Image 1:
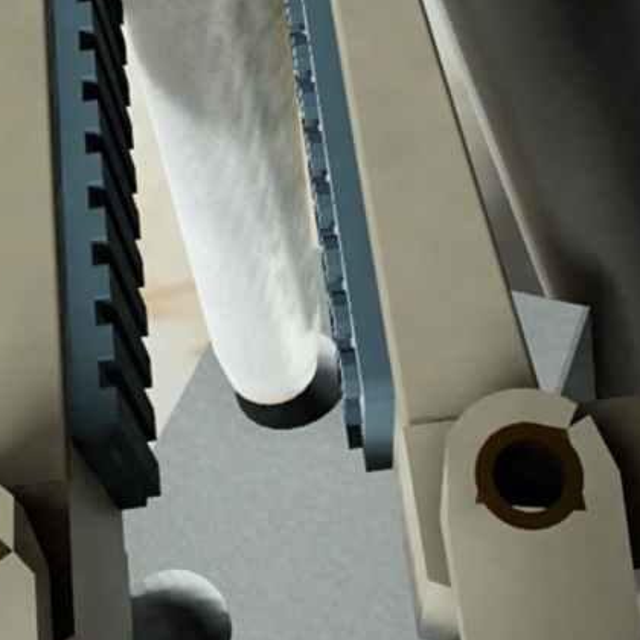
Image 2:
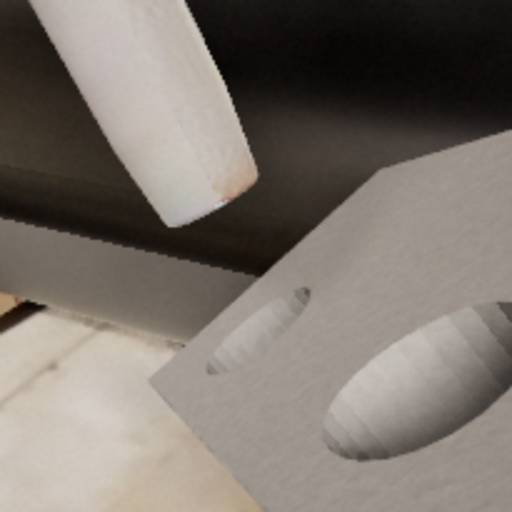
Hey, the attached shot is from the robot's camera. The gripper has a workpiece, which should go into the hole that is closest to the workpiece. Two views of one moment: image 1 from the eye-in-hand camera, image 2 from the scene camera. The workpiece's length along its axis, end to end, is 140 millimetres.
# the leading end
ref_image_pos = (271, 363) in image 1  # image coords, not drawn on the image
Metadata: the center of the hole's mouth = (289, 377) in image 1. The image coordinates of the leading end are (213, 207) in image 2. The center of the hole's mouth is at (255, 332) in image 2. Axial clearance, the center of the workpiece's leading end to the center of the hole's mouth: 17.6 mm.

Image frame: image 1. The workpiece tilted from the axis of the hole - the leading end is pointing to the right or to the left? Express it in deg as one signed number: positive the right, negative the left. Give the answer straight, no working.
-4
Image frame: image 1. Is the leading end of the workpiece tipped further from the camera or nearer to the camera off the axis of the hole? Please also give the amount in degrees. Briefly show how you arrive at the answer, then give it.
If it were straight, the workpiece would be seen about 37° from end-on
It's seen about 26° from end-on
Its back end leans 37 - 26 = 11° nearer to the camera, so its leading end points further from the camera
Answer: 11° further
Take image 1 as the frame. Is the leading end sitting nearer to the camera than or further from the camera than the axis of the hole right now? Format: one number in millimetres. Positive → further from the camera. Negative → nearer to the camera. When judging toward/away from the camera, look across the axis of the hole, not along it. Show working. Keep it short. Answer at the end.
Image 1: leading end at (271, 363), hole at (289, 377)
Image 2: leading end at (213, 207), hole at (255, 332)
Let g be the gap along the axis, d the offset away from image 1's camera, and s the offset to the right in image 1
s ≈ -1.9 mm
In image 1 it looks 2.6 mm out along the axis: 0.59 g + 0.81 d + 0.01 s = 2.6
In image 2 it looks 15.0 mm out along the axis: 0.97 g + 0.17 d + 0.2 s = 15.0
Solving: g = 17.5 mm, d = -9.5 mm
Answer: -9.5
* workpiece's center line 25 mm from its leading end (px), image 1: (254, 275)
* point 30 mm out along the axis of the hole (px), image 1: (247, 255)
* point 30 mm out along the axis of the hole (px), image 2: (111, 163)
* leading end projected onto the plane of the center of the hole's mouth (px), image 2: (302, 314)
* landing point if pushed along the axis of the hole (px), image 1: (295, 430)
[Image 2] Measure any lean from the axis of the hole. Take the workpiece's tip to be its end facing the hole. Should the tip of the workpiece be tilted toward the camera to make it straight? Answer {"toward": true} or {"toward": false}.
{"toward": true}
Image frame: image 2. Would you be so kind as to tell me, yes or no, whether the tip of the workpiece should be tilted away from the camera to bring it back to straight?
No
